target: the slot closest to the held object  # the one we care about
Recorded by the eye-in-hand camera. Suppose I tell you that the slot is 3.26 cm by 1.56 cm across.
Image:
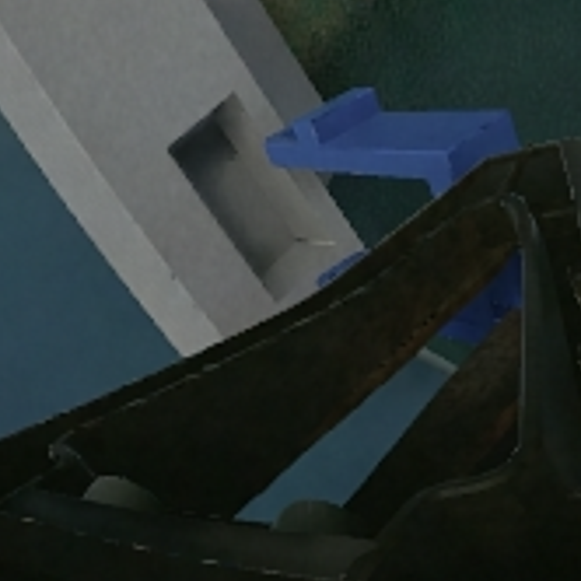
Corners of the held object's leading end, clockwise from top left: (258, 141), (311, 113), (367, 267), (318, 300)
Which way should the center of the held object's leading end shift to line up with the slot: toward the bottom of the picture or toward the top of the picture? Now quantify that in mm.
Up, 1.1 mm
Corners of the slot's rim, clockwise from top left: (165, 148), (234, 91), (335, 243), (276, 304)
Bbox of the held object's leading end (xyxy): [258, 113, 367, 300]
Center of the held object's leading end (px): (315, 208)
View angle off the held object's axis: 36 degrees
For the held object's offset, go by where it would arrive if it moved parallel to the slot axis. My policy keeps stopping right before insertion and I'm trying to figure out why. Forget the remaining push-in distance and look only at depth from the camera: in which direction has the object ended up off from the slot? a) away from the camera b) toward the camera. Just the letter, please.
a
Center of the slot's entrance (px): (255, 199)
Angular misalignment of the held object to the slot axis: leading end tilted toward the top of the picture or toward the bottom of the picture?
Up
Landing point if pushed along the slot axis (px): (310, 207)
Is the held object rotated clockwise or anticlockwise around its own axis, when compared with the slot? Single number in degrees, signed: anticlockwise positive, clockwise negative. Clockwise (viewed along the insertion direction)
-13
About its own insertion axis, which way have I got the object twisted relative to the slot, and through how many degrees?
Clockwise, through 13 degrees.
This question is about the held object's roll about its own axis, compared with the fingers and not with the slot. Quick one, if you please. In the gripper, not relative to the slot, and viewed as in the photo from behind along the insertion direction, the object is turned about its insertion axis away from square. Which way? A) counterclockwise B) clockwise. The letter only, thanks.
B
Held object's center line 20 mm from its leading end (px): (393, 219)
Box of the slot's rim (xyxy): [165, 91, 335, 304]
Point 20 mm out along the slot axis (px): (329, 201)
